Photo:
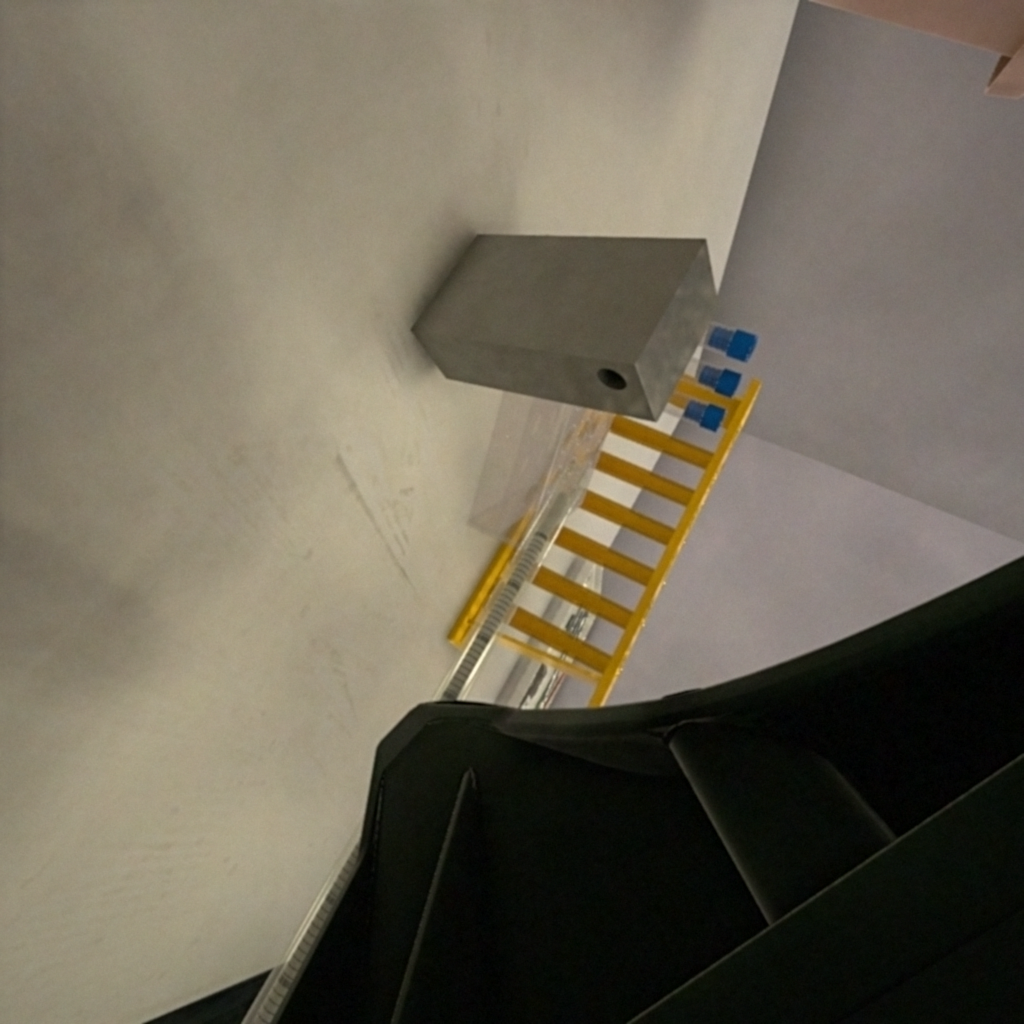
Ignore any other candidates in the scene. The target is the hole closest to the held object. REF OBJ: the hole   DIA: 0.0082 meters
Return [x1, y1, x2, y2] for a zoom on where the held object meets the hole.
[460, 270, 800, 610]
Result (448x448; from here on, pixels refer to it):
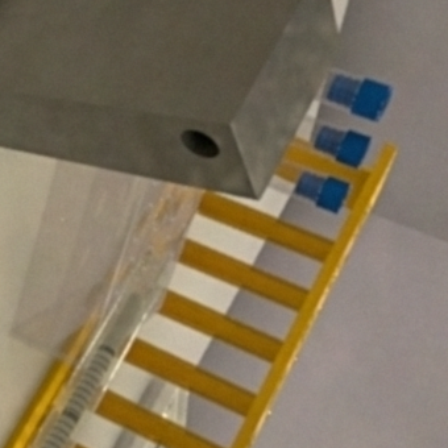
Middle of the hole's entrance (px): [199, 144]
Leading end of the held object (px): [158, 261]
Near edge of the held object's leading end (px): [162, 254]
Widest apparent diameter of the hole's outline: 43 px
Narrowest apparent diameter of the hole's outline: 23 px
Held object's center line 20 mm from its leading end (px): [105, 354]
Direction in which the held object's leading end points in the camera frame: [0.48, -0.79, 0.38]
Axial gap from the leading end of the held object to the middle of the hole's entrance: 28 mm
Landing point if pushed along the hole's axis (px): [227, 138]
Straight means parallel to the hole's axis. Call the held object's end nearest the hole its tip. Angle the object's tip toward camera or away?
toward
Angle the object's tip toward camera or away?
toward
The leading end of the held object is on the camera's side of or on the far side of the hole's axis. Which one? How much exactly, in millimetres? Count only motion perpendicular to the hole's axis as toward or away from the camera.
7 mm to the camera's side
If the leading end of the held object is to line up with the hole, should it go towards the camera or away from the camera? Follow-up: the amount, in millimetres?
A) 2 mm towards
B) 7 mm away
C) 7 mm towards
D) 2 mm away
B
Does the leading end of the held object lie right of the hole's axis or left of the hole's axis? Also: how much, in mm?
4 mm right
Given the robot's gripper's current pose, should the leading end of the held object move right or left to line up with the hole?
Left
